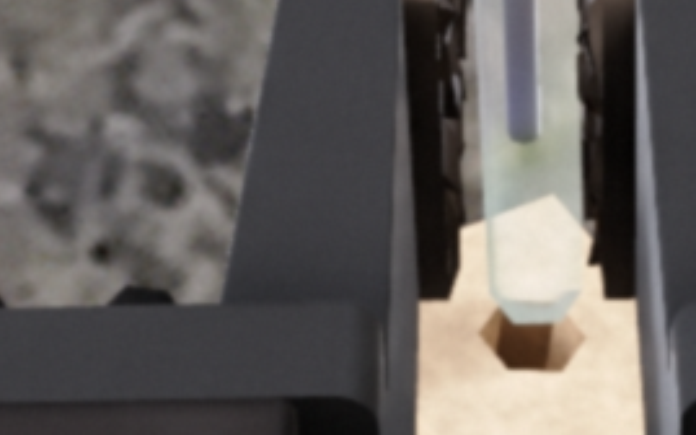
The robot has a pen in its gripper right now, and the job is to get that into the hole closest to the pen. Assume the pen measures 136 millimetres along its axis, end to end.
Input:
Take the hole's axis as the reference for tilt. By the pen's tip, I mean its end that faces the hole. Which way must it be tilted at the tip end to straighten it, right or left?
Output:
left
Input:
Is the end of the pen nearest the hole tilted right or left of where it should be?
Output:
right
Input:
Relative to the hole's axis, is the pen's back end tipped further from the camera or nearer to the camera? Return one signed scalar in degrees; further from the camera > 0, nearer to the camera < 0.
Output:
-5
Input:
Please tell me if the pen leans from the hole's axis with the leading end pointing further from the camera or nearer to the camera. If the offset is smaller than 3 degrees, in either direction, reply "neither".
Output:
Further
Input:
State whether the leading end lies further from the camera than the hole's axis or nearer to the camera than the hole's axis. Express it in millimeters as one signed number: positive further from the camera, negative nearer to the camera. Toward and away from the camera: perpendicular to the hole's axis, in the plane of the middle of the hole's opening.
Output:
+1.5
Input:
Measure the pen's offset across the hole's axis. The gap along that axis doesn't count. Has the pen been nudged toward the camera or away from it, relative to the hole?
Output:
Away from it
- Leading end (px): [535, 292]
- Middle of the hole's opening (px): [532, 335]
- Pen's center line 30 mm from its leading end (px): [527, 45]
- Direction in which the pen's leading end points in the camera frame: [0.05, 0.74, 0.67]
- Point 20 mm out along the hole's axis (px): [556, 168]
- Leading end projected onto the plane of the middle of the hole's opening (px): [531, 322]
